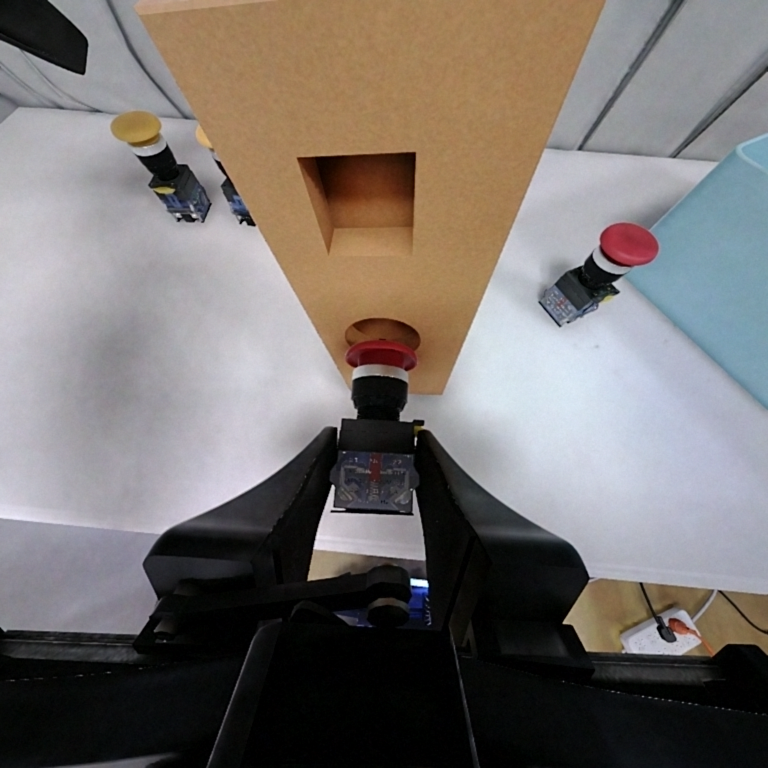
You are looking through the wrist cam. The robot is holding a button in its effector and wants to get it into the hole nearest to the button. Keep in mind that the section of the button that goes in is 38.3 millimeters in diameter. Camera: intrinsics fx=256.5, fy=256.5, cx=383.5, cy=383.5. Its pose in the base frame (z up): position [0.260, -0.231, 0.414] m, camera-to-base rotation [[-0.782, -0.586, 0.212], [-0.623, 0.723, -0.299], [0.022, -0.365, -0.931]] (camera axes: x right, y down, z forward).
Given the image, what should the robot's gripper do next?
Tilt the button's rear end 5 degrees toward the viewer, pivoting on its leading end. Move the button 5 mm toward the viewer. Then slide it straight in.
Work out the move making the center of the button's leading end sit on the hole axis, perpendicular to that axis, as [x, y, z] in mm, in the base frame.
[0.0, 0.0, 5.2]
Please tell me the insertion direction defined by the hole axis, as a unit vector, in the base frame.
[0.57, -0.82, 0.00]
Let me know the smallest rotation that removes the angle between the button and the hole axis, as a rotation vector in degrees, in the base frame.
[5, 3, -1]
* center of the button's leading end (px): (381,352)
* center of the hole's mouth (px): (382,340)
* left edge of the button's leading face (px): (349,350)
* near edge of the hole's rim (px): (384,317)
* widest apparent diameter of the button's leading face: 66 px
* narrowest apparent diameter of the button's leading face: 26 px
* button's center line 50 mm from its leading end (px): (376,448)
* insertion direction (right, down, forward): [0.07, -0.93, 0.37]
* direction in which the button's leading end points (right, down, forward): [0.05, -0.96, 0.28]
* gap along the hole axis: 4 mm
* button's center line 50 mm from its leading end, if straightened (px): (373,447)
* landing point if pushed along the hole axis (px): (382,345)
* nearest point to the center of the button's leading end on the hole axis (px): (382,347)
